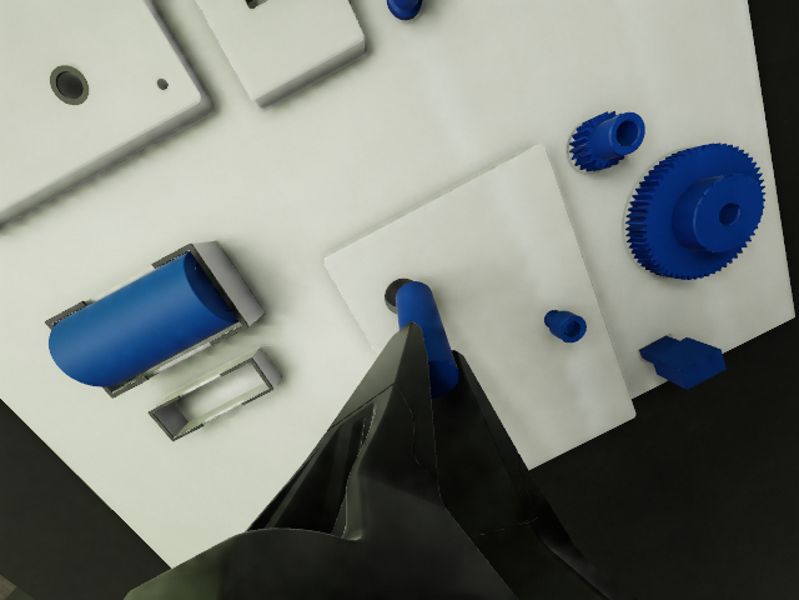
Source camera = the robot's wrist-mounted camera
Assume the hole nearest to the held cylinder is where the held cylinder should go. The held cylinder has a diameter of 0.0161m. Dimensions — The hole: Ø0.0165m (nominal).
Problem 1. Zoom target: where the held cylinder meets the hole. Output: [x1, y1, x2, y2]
[330, 240, 510, 420]
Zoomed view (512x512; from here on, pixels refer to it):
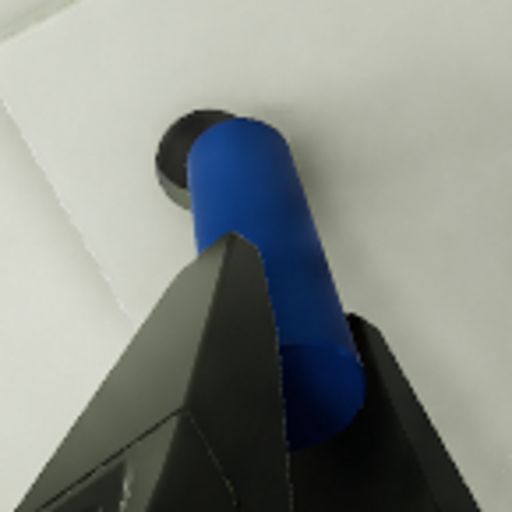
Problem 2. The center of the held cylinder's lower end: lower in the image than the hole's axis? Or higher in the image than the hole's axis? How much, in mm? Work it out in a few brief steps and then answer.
Leading end at (239, 163), hole at (209, 162)
Gap along the axis ≈ 4.7 mm
Pushed straight in, it lands at (235, 156)
Its miss has a component of 5.2 px up in the image
Scale that way ≈ 6.22 px/mm
Offset = 5.2 / 6.22 = 0.8 mm
Answer: higher, 0.8 mm
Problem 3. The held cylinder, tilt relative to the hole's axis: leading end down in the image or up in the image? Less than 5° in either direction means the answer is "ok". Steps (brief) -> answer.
Leading end at (239, 163)
30 mm back along its center line: (266, 285)
If it were straight, that would be at (274, 221)
The difference has a component of 67.2 px down in the image
At about 7.89 px/mm, that's 67.2 / 7.89 = 8.5 mm
Its back end leans asin(8.5 / 30) = 16° that way, so its leading end points up in the image
Answer: up
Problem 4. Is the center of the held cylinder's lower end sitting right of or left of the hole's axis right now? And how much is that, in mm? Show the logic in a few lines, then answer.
Leading end at (239, 163), hole at (209, 162)
Gap along the axis ≈ 4.7 mm
Pushed straight in, it lands at (235, 156)
Its miss has a component of 25.5 px right
Scale that way ≈ 6.29 px/mm
Offset = 25.5 / 6.29 = 4.1 mm
Answer: right, 4.1 mm
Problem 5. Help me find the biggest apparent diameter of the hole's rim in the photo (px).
106 px
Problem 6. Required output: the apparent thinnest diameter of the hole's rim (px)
102 px
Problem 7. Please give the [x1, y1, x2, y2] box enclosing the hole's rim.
[156, 109, 261, 214]
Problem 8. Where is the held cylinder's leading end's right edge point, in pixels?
(291, 163)
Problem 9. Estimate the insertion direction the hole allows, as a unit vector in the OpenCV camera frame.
[-0.09, -0.24, 0.97]
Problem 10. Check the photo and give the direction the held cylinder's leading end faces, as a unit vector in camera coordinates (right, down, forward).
[-0.07, -0.50, 0.86]
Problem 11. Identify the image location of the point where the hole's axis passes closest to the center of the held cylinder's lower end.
(212, 169)
